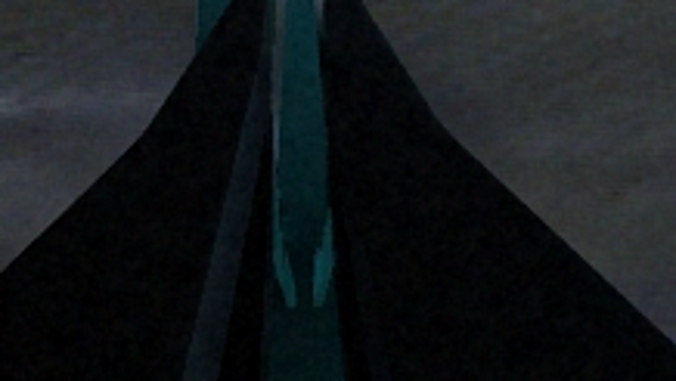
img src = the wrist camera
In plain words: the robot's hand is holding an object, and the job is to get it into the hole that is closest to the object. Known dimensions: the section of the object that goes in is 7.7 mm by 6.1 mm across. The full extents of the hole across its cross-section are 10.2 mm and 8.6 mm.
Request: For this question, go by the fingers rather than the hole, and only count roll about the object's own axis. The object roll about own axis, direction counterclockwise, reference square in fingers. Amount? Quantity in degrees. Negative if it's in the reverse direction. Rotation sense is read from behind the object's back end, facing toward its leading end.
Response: 1
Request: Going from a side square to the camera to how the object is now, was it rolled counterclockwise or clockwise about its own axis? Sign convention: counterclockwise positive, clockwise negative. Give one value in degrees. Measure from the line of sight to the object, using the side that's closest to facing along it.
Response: 1
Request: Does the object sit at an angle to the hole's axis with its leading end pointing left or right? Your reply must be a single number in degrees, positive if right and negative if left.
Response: 0
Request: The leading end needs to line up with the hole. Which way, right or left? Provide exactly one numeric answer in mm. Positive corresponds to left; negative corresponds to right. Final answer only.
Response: 3
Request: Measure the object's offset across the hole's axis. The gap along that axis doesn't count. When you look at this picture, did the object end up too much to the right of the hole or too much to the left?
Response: right
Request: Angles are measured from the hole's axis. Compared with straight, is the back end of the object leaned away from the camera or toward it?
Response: Away from the camera
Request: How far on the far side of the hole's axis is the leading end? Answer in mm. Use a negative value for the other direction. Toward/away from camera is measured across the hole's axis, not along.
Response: -10
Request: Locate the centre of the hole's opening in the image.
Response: (279, 247)
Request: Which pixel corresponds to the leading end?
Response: (304, 297)
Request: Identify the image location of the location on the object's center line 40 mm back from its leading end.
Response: (299, 47)
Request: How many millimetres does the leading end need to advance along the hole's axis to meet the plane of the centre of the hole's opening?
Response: 7 mm
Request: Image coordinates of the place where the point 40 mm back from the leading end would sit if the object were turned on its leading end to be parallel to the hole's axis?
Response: (304, 91)
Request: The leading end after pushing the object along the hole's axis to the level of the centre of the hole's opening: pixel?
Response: (304, 327)
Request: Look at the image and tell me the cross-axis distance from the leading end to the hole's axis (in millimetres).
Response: 11 mm
